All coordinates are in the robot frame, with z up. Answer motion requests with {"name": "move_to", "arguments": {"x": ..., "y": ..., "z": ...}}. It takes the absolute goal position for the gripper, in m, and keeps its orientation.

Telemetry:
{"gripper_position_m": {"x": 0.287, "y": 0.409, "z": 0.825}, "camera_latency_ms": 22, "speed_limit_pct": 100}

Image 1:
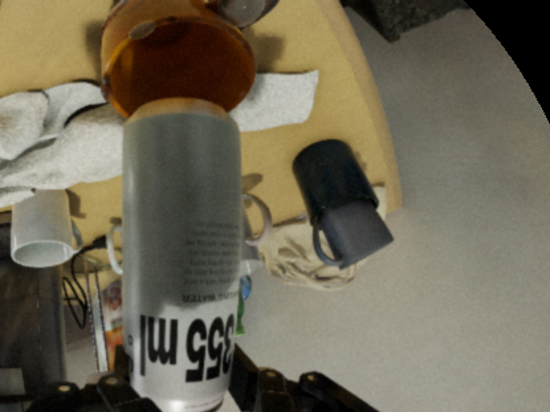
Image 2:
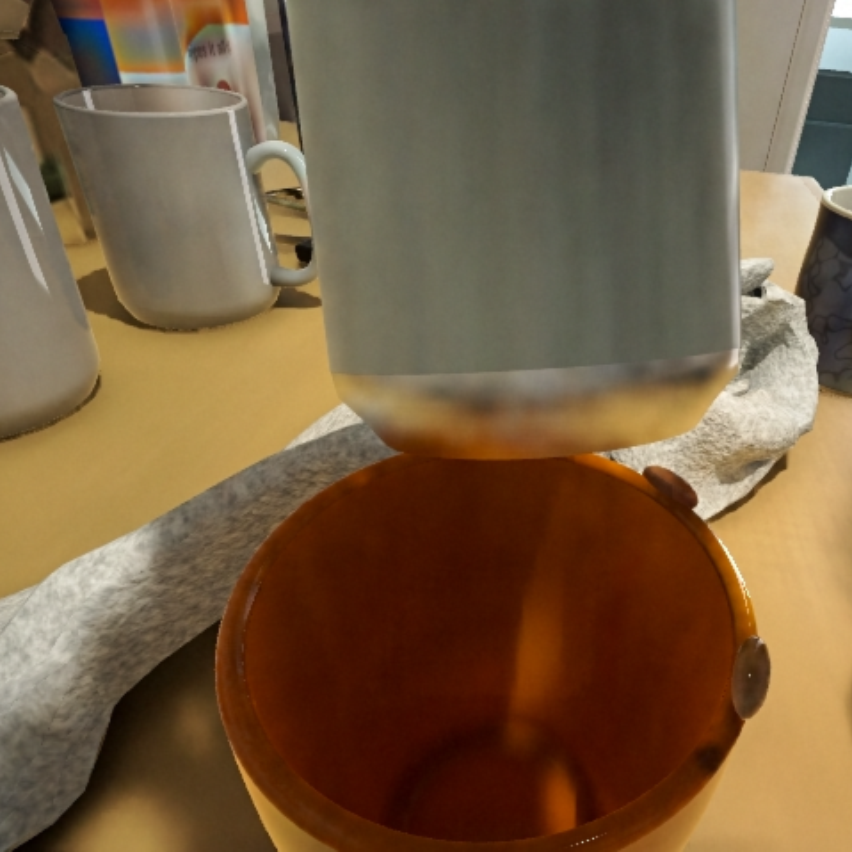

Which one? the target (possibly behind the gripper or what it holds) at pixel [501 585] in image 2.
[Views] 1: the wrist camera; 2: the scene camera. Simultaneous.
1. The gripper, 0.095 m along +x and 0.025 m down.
{"name": "move_to", "arguments": {"x": 0.382, "y": 0.409, "z": 0.800}}
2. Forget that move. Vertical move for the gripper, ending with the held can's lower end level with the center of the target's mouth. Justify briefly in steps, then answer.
Now at {"x": 0.287, "y": 0.409, "z": 0.825}
Move by {"x": 0.000, "y": 0.000, "z": -0.029}
x: 0.287 + 0.000 = 0.287
y: 0.409 + 0.000 = 0.409
z: 0.825 - 0.029 = 0.796
So: {"name": "move_to", "arguments": {"x": 0.287, "y": 0.409, "z": 0.796}}
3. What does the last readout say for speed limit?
100%
